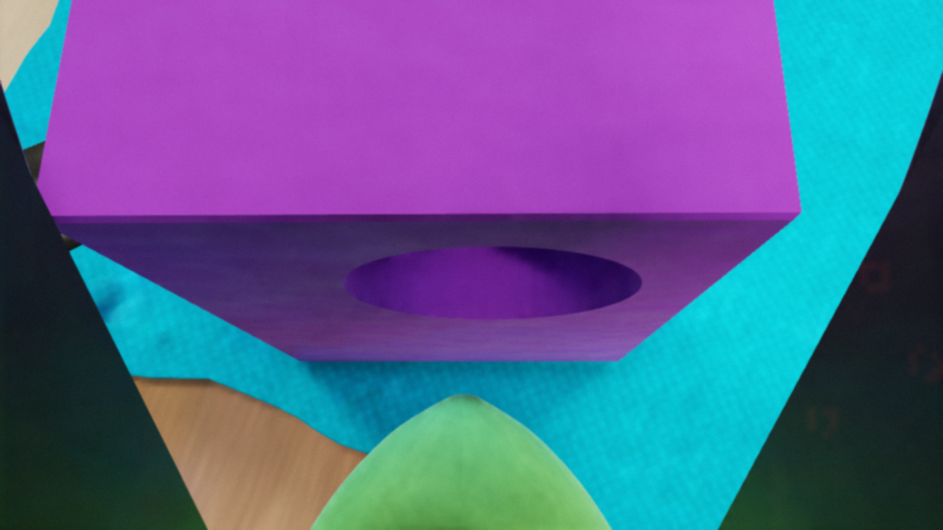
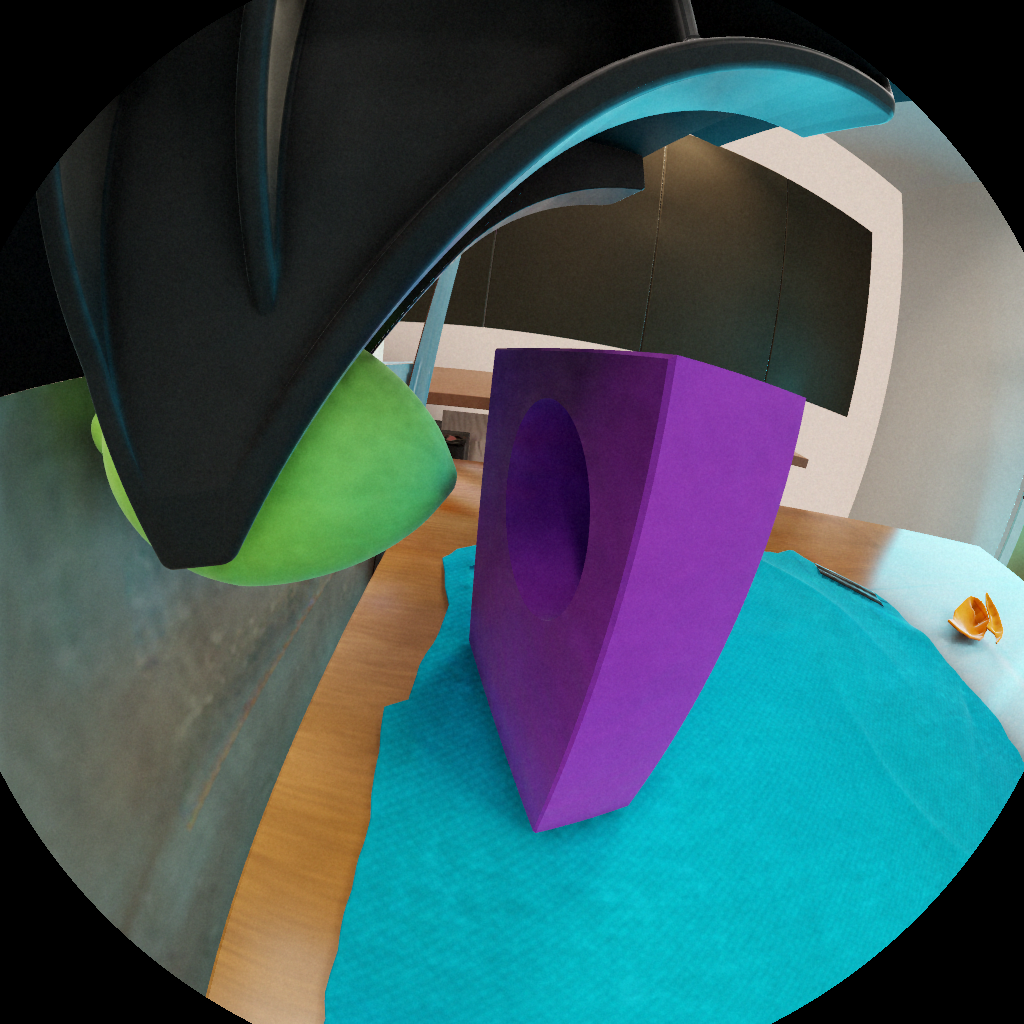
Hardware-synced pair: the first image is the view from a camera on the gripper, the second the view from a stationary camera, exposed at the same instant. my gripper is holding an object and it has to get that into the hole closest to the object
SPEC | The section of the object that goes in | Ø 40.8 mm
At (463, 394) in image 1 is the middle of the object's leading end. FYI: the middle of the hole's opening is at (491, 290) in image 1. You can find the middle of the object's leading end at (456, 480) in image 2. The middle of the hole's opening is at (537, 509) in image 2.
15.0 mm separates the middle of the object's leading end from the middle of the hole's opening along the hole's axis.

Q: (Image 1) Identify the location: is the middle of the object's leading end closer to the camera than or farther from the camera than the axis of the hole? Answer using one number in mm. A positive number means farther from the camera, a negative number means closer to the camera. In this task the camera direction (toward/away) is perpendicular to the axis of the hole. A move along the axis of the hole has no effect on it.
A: -4.1
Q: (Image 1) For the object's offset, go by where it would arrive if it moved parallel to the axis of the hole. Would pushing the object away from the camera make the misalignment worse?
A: No
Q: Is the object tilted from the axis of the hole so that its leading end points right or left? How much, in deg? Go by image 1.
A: 0.3° left
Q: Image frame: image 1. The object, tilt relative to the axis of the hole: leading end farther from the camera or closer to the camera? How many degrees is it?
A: 9.2° farther
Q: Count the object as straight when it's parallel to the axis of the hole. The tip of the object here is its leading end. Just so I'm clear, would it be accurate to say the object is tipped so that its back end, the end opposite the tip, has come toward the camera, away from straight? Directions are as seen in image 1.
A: Yes
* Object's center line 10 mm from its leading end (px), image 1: (462, 473)
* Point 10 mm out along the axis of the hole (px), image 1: (491, 360)
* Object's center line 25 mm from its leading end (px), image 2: (320, 458)
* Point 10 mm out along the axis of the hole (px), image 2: (485, 509)
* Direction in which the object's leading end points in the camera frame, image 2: [0.92, 0.14, 0.36]
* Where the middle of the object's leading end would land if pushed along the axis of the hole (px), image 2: (533, 482)
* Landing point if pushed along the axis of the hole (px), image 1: (464, 283)
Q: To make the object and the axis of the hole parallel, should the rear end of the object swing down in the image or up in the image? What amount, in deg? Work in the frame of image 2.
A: 8.5° down
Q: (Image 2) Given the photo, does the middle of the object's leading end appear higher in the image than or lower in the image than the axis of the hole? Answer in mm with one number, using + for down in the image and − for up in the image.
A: -5.2
